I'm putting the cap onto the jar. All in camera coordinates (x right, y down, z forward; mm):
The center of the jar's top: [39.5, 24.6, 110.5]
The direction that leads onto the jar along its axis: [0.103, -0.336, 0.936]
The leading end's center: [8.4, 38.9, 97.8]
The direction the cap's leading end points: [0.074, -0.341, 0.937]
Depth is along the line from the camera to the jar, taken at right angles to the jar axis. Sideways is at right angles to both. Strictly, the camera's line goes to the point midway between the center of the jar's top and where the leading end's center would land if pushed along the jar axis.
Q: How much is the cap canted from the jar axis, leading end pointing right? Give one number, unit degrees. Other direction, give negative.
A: -1.5
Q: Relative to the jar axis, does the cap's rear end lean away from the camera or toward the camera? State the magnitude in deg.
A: Away, 0.6 deg
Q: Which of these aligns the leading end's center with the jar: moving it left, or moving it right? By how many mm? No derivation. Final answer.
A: Right, 30.6 mm
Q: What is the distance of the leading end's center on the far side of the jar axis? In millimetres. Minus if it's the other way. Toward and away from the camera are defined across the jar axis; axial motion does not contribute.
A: 2.4
